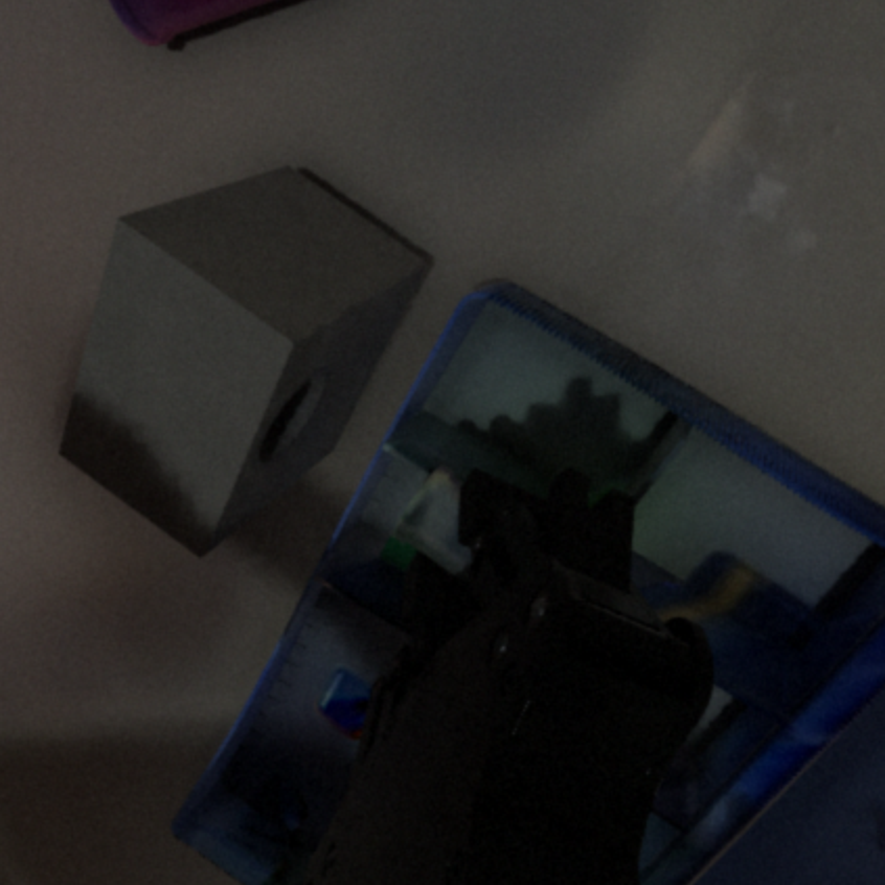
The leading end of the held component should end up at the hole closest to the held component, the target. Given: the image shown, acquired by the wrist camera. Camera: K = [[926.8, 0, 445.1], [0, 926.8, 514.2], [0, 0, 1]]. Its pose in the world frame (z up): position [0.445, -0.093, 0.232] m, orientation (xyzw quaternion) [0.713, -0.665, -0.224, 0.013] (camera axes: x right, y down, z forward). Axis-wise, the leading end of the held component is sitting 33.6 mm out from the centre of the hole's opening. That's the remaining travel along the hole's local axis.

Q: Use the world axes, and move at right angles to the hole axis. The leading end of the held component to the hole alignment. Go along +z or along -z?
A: -z
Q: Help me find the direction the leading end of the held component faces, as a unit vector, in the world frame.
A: [0.51, 0.86, 0.01]
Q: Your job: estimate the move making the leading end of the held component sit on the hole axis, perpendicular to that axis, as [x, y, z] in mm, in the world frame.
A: [-2.6, 1.5, -2.3]
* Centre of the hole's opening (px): (292, 419)
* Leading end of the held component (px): (417, 499)
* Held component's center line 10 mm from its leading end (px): (454, 526)
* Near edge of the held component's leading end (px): (413, 497)
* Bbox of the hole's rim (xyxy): [258, 374, 325, 462]
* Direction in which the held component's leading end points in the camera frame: [-0.82, -0.57, 0.06]
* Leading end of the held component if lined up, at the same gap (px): (414, 506)
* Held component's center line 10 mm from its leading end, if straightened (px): (454, 526)
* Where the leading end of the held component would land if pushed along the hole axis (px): (293, 410)
